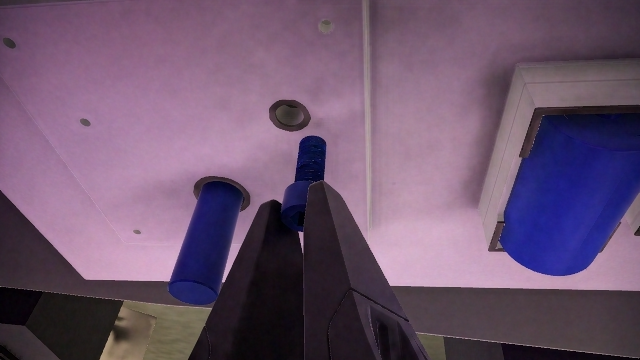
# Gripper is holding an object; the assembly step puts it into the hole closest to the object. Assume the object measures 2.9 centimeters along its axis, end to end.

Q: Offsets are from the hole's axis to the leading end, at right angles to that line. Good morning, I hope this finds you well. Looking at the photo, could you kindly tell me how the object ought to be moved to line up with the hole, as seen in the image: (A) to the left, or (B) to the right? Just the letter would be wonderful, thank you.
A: A
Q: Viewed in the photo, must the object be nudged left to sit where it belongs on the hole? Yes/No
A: Yes
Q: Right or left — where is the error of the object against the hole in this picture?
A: Right
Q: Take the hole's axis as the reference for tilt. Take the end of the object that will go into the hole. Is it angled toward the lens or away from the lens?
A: Toward the lens
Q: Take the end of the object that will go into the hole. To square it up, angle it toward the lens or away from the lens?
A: Away from the lens
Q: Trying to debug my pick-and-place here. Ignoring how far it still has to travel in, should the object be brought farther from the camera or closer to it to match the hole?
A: Closer
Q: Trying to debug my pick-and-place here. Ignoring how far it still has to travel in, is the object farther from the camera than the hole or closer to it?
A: Farther
